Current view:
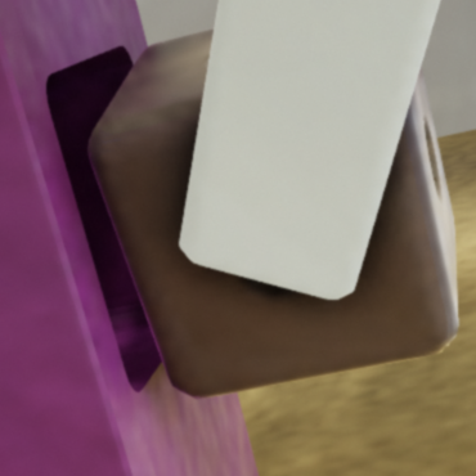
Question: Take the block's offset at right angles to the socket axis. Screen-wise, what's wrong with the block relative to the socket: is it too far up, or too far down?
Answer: It's too far down on the screen.
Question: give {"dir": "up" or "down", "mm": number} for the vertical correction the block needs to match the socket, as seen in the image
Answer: {"dir": "up", "mm": 1.9}
